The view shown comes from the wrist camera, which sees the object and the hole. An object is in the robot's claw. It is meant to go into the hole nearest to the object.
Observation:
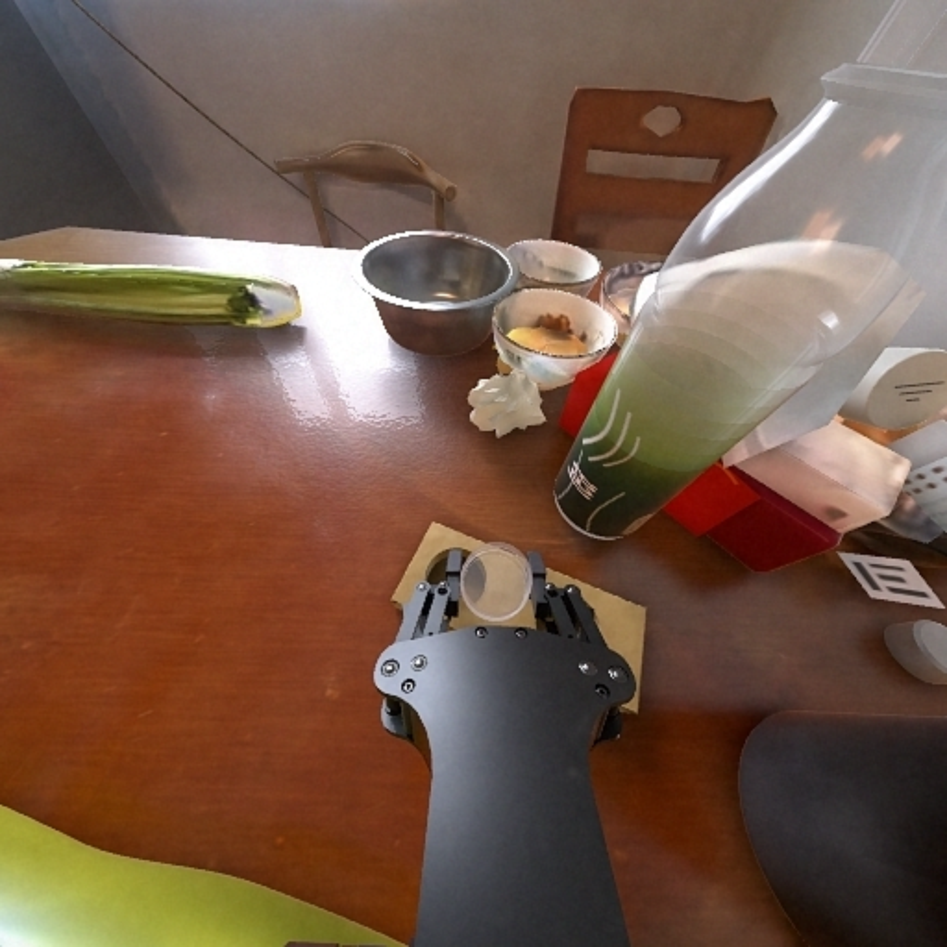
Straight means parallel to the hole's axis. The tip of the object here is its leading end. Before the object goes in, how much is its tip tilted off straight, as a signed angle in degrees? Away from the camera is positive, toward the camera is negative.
+4.3°
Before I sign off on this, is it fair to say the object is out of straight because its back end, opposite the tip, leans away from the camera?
No
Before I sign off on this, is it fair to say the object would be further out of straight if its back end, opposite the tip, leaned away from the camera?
No
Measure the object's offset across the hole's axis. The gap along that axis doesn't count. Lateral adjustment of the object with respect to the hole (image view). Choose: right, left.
Left
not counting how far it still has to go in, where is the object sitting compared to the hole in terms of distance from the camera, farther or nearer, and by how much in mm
nearer, 4.8 mm
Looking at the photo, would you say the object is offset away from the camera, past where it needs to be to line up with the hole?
No
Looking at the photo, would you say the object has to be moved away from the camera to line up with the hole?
Yes
